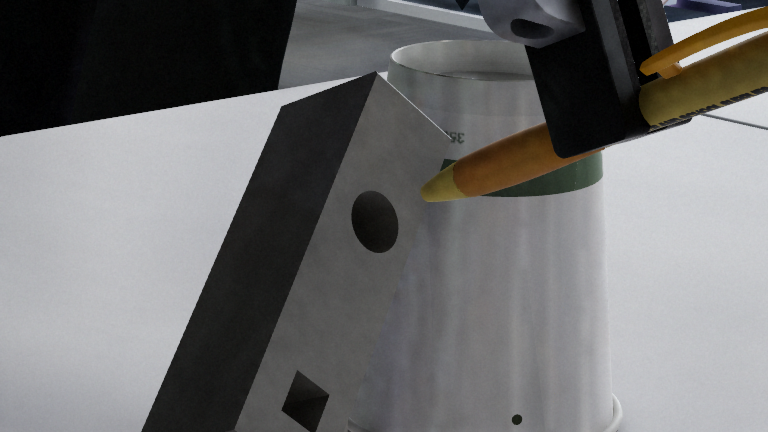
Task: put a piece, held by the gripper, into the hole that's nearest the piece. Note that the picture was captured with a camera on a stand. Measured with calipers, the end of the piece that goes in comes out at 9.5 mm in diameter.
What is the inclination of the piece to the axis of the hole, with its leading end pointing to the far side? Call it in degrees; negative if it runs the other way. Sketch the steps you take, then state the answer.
Leading end at (427, 193)
50 mm back along its center line: (571, 137)
If it were straight, that would be at (591, 144)
The difference has a component of 16.1 px to the near side
At about 3.01 px/mm, that's 16.1 / 3.01 = 5.3 mm
Its tail end leans asin(5.3 / 50) = 6° that way, so its leading end points to the far side
Answer: 6

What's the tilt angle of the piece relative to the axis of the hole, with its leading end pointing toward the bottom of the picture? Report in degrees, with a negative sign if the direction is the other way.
3

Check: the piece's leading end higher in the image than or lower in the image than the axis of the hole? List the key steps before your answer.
Leading end at (427, 193), hole at (375, 221)
Gap along the axis ≈ 19.0 mm
Pushed straight in, it lands at (371, 210)
Its miss has a component of 12.3 px toward the top of the picture
Scale that way ≈ 4.23 px/mm
Offset = 12.3 / 4.23 = 2.9 mm
Answer: higher
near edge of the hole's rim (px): (353, 228)
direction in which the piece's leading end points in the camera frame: [-0.59, 0.22, 0.78]
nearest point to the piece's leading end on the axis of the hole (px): (431, 205)
